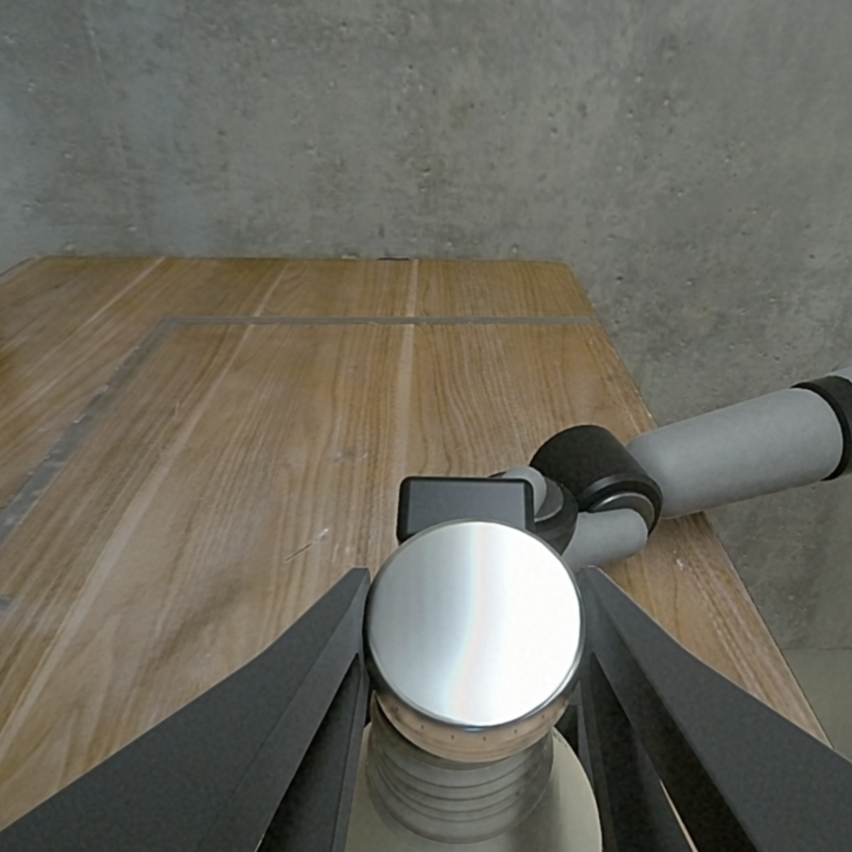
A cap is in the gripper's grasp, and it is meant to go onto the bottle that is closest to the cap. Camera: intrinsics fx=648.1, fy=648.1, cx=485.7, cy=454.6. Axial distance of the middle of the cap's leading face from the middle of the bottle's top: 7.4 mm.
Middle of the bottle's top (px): x=462, y=679
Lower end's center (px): x=474, y=649
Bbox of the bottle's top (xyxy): [373, 612, 549, 762]
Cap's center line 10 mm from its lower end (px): x=474, y=628
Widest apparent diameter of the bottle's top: 176 px
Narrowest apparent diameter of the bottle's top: 149 px
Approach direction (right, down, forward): [-0.03, 0.83, 0.56]
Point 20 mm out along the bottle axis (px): x=463, y=605
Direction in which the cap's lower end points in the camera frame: [-0.02, 0.60, 0.80]
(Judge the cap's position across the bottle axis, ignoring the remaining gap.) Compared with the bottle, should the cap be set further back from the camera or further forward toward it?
Further forward
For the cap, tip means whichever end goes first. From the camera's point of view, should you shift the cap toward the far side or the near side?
The near side
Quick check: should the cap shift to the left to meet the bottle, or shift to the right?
It should shift to the left.
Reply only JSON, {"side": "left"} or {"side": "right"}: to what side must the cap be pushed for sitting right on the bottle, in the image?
{"side": "left"}
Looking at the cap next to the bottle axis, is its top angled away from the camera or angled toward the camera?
Toward
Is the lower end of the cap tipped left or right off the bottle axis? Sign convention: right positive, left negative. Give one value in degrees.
+1
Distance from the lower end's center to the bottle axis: 2.4 mm
